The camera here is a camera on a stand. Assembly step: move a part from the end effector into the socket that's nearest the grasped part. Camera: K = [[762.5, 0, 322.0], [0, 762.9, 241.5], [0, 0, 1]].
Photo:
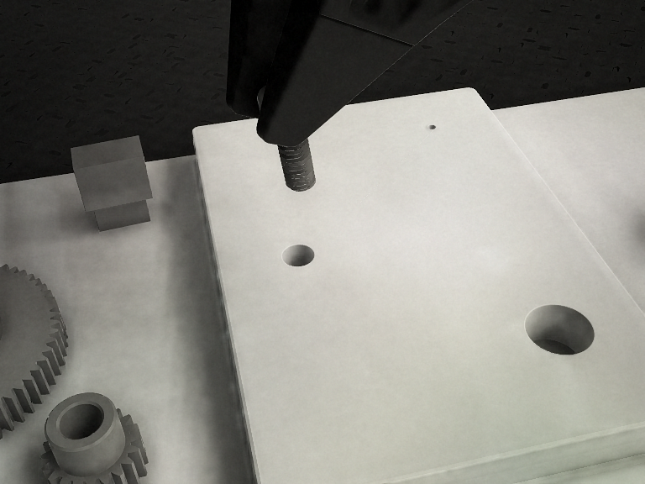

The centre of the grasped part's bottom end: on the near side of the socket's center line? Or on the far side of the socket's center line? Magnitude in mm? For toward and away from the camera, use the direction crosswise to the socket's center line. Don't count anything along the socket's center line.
1.2 mm to the far side

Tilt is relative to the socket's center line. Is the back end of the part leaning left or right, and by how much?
Left, 7°

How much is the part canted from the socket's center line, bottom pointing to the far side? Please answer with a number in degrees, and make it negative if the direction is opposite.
3

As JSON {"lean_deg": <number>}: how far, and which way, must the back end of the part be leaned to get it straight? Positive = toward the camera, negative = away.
{"lean_deg": -3}

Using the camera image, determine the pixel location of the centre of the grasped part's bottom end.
(300,182)

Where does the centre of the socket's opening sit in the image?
(298,255)

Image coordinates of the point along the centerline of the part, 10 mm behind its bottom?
(294,152)

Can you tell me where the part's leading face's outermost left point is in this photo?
(285,184)

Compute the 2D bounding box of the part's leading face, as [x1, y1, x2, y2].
[286, 172, 315, 192]

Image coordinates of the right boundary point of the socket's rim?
(314,254)

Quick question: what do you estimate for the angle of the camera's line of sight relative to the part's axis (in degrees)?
50

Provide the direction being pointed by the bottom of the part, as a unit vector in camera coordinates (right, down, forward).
[0.14, 0.70, 0.70]

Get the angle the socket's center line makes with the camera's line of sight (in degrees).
48

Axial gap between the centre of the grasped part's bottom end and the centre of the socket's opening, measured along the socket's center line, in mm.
24.6 mm

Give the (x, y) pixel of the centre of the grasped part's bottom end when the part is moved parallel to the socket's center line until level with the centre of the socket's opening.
(304,251)
